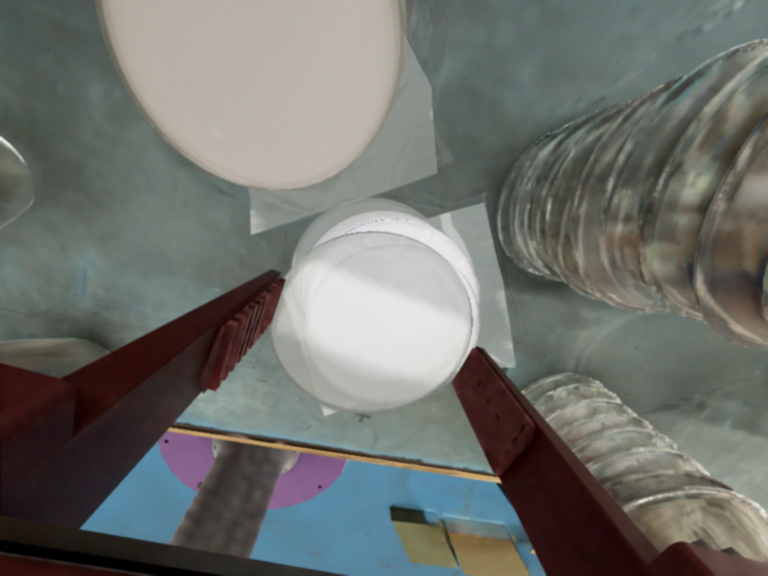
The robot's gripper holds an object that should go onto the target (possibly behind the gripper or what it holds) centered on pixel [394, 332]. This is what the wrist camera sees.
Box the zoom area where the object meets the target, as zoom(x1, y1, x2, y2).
zoom(130, 50, 560, 480)
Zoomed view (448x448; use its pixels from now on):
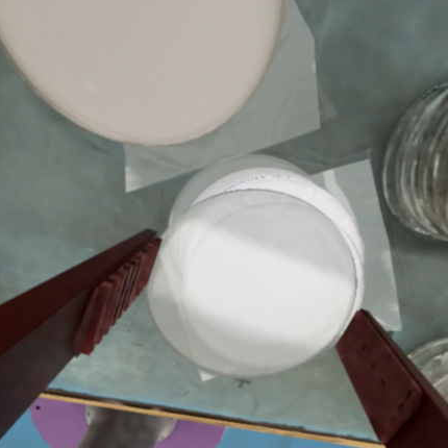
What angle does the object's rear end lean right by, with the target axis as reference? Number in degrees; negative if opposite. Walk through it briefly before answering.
Leading end at (253, 293)
10 mm back along its center line: (253, 305)
If it were straight, that would be at (253, 305)
The difference has a component of 0.4 px left
At about 2.62 px/mm, that's 0.4 / 2.62 = 0.2 mm
Its rear end leans asin(0.2 / 10) = 1° that way, so its leading end points right
Final answer: -1
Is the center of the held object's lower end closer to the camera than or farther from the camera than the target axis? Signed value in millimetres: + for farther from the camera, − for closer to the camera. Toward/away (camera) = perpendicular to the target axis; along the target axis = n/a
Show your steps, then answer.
Leading end at (253, 293), target at (275, 294)
Gap along the axis ≈ 9.9 mm
Pushed straight on, it lands at (252, 282)
Its miss has a component of 14.5 px closer to the camera
Scale that way ≈ 1.97 px/mm
Offset = 14.5 / 1.97 = 7.4 mm
Final answer: -7.4
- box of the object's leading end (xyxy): [146, 188, 354, 375]
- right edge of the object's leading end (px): (355, 277)
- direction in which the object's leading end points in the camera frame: [-0.06, -0.31, 0.95]
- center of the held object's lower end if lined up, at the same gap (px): (277, 304)
